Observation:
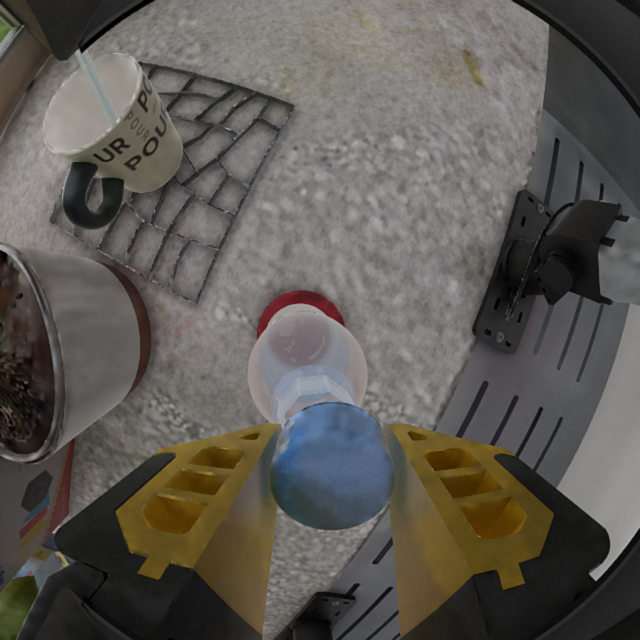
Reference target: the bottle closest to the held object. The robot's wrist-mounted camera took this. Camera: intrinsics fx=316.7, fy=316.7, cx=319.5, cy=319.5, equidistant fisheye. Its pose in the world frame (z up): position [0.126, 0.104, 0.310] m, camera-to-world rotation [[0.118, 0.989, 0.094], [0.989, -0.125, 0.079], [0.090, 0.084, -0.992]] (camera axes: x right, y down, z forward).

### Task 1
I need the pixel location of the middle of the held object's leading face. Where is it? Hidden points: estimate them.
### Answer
(332, 451)

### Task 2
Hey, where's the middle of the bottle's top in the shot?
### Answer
(318, 426)

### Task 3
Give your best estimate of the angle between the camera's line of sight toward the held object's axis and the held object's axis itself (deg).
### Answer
27.9°

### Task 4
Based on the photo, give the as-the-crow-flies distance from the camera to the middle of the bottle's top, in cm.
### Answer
10.2 cm

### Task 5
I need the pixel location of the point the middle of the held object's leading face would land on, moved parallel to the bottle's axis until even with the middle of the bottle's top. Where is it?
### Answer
(328, 436)

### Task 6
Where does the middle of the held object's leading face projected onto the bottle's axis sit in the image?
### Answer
(321, 441)

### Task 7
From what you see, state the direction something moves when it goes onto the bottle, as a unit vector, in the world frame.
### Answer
[0.00, 0.00, -1.00]

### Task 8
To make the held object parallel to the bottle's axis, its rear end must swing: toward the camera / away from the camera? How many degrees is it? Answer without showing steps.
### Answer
Away, 2.3°

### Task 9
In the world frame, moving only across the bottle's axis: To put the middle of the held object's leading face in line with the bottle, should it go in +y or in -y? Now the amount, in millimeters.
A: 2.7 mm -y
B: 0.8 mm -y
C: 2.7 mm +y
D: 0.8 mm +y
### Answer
A

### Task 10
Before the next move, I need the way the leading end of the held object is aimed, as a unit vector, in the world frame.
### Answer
[0.03, 0.13, -0.99]

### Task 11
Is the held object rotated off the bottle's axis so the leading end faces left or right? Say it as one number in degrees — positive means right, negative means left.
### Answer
7.2

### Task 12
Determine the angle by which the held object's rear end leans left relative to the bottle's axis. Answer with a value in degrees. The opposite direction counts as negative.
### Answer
7.2

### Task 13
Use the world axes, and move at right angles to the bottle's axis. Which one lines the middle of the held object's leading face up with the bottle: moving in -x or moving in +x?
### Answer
-x

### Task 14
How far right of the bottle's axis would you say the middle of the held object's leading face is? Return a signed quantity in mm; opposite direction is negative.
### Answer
2.4

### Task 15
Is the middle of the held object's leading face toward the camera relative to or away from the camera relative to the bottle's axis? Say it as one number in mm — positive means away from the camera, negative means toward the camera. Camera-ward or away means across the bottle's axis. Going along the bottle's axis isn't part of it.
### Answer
4.2

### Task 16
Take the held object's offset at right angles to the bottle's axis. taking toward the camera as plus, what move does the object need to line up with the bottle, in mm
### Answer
+4.2 mm
